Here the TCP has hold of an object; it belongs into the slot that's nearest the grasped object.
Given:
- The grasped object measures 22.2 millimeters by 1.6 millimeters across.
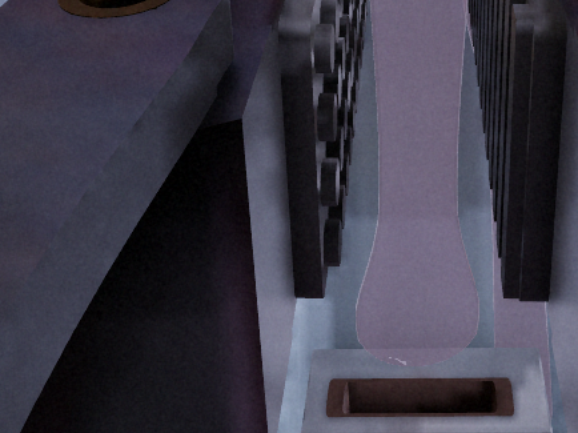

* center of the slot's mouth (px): (419, 396)
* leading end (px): (417, 363)
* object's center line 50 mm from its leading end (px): (418, 204)
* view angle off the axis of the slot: 44.4°

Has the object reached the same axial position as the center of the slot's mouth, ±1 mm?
yes
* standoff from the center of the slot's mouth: 0.6 mm
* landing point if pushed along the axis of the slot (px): (417, 365)

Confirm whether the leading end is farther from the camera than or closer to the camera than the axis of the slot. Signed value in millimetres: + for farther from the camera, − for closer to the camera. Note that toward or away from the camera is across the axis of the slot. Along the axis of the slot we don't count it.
+7.5

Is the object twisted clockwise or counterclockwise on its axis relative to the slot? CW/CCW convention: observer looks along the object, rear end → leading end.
counterclockwise

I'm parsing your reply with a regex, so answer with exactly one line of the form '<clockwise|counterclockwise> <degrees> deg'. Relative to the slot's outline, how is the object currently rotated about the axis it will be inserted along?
counterclockwise 4.3 deg

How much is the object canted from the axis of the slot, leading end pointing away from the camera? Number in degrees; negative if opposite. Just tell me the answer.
+19.1

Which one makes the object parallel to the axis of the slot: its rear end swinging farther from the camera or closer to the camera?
farther

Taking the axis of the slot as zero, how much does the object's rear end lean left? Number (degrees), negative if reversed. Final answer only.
-1.1
